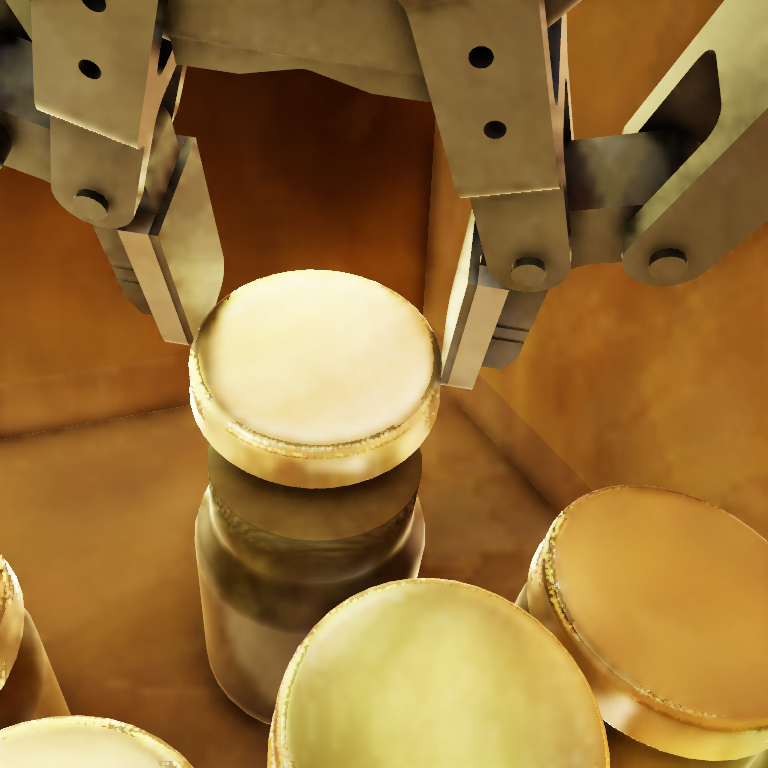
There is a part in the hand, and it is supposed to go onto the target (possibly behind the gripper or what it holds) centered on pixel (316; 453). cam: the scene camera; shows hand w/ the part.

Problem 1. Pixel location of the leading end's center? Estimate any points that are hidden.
(317, 384)
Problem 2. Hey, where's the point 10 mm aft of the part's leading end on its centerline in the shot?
(318, 351)
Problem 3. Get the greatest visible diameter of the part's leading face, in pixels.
248 px
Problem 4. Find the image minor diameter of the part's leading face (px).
190 px
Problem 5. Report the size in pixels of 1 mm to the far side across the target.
3.6
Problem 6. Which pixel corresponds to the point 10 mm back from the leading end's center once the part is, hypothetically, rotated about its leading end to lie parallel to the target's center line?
(319, 346)
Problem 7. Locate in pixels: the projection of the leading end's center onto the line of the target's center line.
(318, 424)
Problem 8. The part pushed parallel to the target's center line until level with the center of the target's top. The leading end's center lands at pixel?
(315, 413)
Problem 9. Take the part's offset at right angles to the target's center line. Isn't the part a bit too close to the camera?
No
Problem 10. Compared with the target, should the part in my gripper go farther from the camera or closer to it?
It should go closer to the camera.
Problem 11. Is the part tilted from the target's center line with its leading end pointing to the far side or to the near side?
far side
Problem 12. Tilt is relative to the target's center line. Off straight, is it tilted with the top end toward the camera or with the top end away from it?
Top toward
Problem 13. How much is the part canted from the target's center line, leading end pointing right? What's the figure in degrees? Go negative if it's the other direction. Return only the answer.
1.1
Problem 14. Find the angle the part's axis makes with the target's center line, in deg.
9.1°
